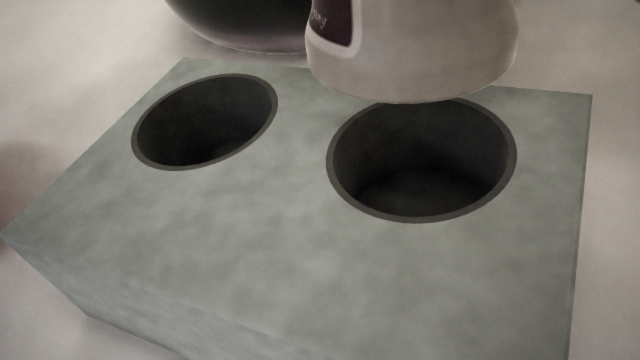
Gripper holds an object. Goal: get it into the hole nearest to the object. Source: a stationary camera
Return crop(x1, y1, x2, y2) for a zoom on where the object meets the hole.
crop(250, 0, 570, 320)
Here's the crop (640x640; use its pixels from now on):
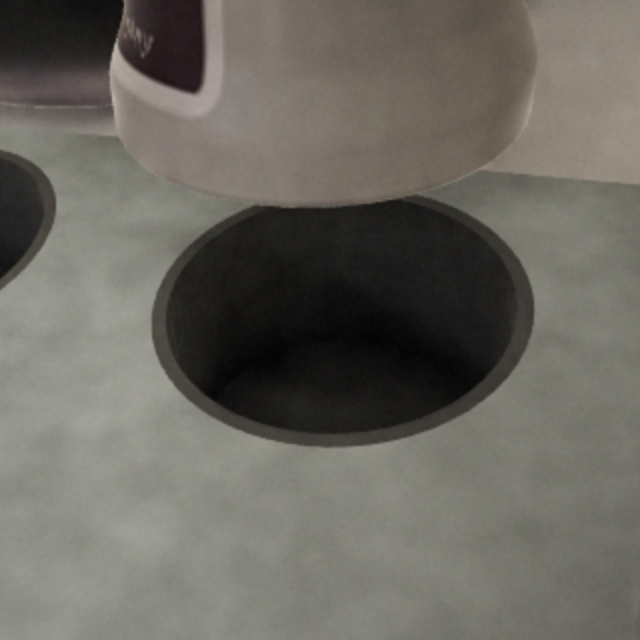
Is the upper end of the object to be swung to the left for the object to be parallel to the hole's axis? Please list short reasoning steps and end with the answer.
Bottom at (315, 109)
10 mm back along its center line: (317, 21)
If it were straight, that would be at (311, 26)
The difference has a component of 6.3 px to the right
At about 9.58 px/mm, that's 6.3 / 9.58 = 0.7 mm
Its upper end leans asin(0.7 / 10) = 4° that way, so its bottom points to the left
Answer: Yes
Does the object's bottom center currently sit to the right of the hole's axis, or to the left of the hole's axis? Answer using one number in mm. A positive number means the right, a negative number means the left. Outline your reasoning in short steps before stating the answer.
Bottom at (315, 109), hole at (334, 300)
Gap along the axis ≈ 30.0 mm
Pushed straight in, it lands at (325, 301)
Its miss has a component of 9.2 px to the left
Scale that way ≈ 7.46 px/mm
Offset = 9.2 / 7.46 = 1.2 mm
Answer: -1.2
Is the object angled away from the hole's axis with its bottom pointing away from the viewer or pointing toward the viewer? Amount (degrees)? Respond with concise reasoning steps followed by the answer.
Bottom at (315, 109)
10 mm back along its center line: (317, 21)
If it were straight, that would be at (311, 26)
The difference has a component of 5.3 px away from the viewer
At about 4.49 px/mm, that's 5.3 / 4.49 = 1.2 mm
Its upper end leans asin(1.2 / 10) = 7° that way, so its bottom points toward the viewer
Answer: 7° toward
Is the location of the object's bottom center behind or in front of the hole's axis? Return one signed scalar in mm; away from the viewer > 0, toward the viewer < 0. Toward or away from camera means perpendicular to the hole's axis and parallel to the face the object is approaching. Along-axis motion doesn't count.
-0.2
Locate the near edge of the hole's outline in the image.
(341, 434)
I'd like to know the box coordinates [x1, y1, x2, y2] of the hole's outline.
[166, 195, 517, 433]
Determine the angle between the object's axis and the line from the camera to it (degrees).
65
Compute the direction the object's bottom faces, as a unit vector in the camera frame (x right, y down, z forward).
[0.10, 0.77, 0.63]
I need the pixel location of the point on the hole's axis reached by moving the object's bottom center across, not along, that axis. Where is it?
(326, 107)
